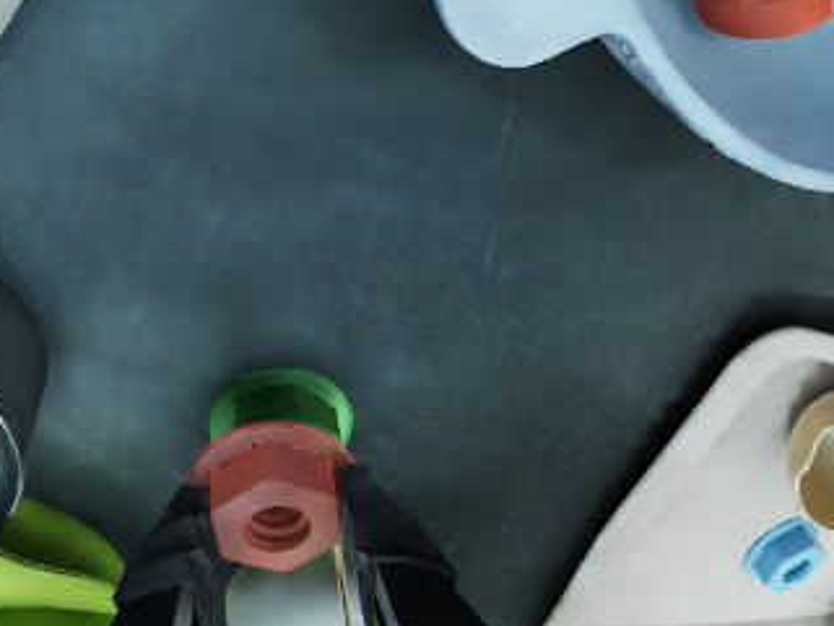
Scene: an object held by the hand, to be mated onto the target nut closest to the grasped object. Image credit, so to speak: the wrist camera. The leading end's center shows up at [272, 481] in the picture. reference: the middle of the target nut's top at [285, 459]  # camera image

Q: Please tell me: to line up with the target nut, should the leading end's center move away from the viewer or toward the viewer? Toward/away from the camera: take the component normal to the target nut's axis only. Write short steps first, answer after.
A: Leading end at [272, 481], target nut at [285, 459]
Gap along the axis ≈ 13.7 mm
Pushed straight on, it lands at [267, 436]
Its miss has a component of 24.5 px toward the viewer
Scale that way ≈ 3.33 px/mm
Offset = 24.5 / 3.33 = 7.4 mm
Answer: away
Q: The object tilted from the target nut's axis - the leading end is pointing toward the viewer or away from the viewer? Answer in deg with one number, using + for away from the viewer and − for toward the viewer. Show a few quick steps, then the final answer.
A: Leading end at [272, 481]
10 mm back along its center line: [275, 518]
If it were straight, that would be at [276, 518]
The difference has a component of 0.3 px toward the viewer
At about 3.43 px/mm, that's 0.3 / 3.43 = 0.1 mm
Its tail end leans asin(0.1 / 10) = 1° that way, so its leading end points away from the viewer
Answer: 1
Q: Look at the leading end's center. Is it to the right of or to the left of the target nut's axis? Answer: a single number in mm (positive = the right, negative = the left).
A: -3.2
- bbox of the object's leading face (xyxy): [187, 417, 356, 537]
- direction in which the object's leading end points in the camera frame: [-0.13, -0.57, 0.81]
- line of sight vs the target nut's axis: 44°
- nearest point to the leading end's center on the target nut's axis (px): [290, 504]
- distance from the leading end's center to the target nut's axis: 8.0 mm
